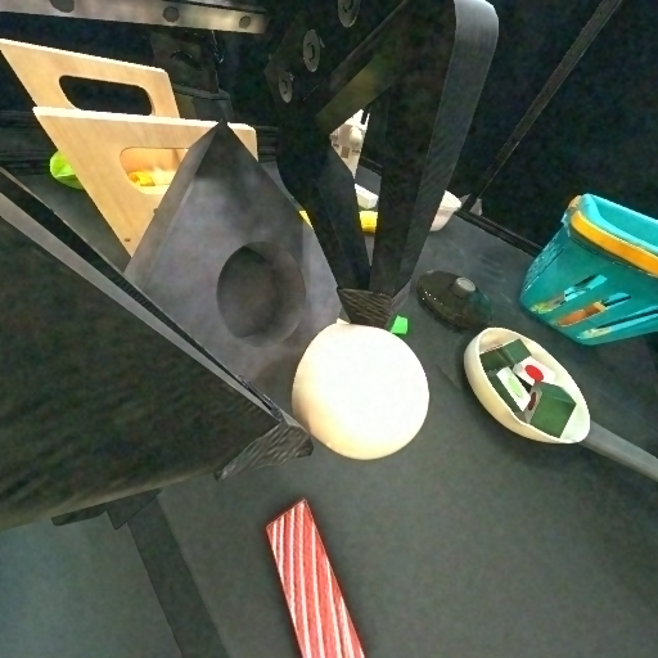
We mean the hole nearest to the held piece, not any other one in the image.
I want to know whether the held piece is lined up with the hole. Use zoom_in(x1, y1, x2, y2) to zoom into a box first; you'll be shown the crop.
zoom_in(130, 110, 510, 490)
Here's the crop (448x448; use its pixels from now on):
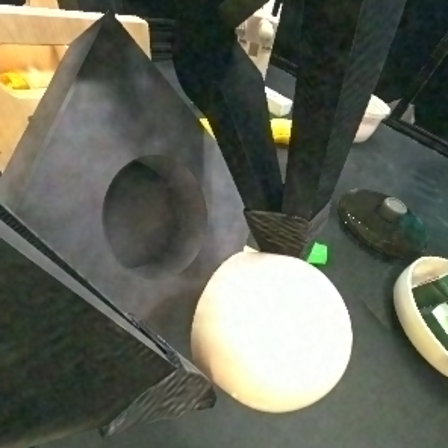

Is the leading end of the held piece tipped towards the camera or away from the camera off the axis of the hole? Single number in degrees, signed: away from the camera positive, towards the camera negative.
-1

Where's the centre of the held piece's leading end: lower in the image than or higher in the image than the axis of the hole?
lower

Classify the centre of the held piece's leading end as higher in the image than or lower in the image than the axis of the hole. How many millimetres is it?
lower, 22 mm

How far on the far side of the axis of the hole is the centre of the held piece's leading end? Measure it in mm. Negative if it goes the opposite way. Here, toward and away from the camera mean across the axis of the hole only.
10

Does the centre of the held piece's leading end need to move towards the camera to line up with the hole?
yes

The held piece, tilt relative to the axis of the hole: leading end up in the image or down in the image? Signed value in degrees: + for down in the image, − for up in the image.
-1

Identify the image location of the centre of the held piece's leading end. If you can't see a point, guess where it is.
(233, 310)

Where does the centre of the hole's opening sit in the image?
(165, 221)

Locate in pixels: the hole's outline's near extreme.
(105, 195)

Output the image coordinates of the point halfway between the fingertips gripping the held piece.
(253, 331)

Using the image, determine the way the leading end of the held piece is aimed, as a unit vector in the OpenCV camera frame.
[-0.81, -0.20, 0.55]

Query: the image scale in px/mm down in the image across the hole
3.0

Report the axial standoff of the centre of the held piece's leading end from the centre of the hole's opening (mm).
29 mm

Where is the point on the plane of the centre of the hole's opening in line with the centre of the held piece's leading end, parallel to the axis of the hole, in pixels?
(171, 286)

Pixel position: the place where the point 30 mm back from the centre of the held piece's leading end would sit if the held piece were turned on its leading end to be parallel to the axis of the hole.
(339, 352)

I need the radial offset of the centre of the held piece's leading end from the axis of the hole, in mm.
24 mm
